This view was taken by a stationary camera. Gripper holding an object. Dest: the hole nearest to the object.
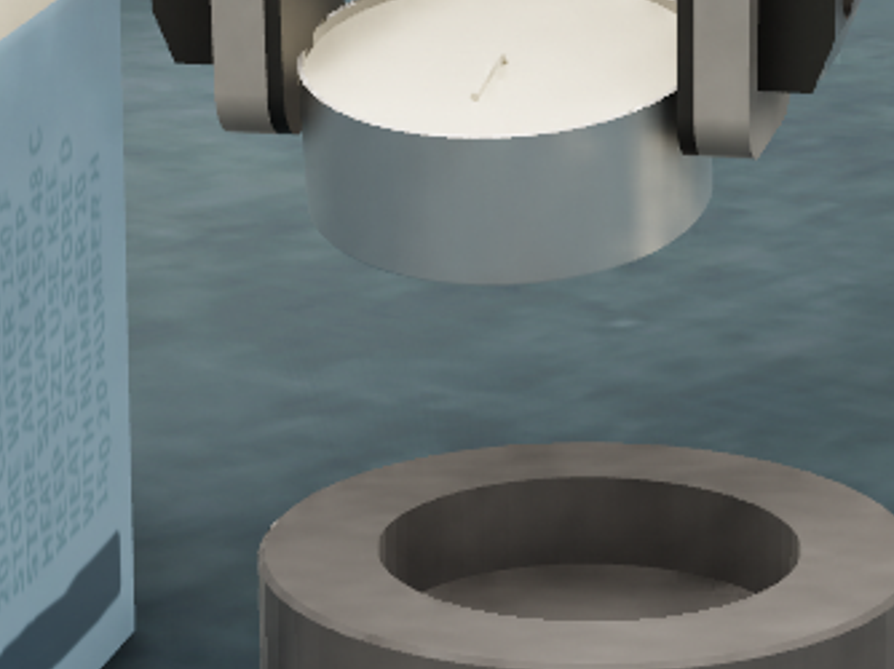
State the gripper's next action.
Swing the object's top 3 deg to the right and 10 deg further from the camera, pivoting on its bottom. Shift the object 7 mm to the right and 9 mm nearer to the camera. Then guide it straight in.

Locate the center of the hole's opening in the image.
(588, 546)

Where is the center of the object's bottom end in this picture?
(509, 195)

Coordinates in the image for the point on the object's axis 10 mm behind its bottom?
(504, 98)

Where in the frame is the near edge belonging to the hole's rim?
(590, 621)

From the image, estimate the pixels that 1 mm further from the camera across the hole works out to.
3.6

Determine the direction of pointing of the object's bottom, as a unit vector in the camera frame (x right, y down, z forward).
[0.06, 0.88, 0.46]

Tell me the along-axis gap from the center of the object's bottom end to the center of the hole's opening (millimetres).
32

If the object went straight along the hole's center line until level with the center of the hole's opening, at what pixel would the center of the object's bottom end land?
(510, 514)
